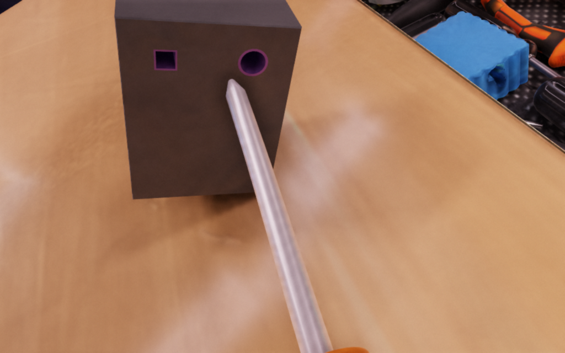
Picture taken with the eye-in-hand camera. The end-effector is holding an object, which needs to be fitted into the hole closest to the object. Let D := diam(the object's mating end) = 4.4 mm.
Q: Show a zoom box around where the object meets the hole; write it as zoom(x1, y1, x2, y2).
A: zoom(170, 10, 340, 180)
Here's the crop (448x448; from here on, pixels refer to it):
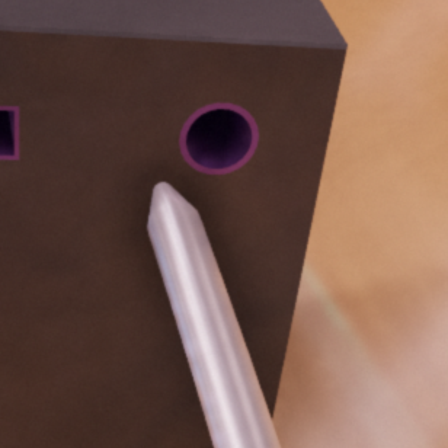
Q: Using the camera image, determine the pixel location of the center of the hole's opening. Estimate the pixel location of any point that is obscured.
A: (219, 139)
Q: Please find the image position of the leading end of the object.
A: (162, 189)
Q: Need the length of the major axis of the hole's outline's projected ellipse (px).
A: 67 px
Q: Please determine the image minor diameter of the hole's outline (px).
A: 59 px
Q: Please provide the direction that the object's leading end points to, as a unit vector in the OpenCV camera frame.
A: [-0.28, -0.76, 0.58]
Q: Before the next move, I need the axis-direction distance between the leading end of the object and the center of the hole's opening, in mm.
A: 11 mm
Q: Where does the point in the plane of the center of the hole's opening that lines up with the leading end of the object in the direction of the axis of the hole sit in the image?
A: (143, 126)
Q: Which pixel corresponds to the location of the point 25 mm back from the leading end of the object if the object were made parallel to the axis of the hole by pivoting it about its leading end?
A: (219, 384)
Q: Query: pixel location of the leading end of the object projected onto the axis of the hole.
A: (243, 202)
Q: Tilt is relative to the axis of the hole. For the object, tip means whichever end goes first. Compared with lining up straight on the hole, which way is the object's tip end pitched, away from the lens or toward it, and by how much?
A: Toward the lens, 7.8°
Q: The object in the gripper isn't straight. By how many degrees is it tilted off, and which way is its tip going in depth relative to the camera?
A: 7.8°, tip toward the camera
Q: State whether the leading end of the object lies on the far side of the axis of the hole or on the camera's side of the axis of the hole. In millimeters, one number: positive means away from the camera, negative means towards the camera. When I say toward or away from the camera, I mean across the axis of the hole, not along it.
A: -4
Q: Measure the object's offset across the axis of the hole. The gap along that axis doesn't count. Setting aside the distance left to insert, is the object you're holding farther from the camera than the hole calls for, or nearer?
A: Nearer
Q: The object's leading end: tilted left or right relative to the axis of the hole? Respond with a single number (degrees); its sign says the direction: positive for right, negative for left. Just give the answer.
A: -0.7
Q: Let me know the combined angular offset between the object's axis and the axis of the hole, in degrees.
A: 7.8°
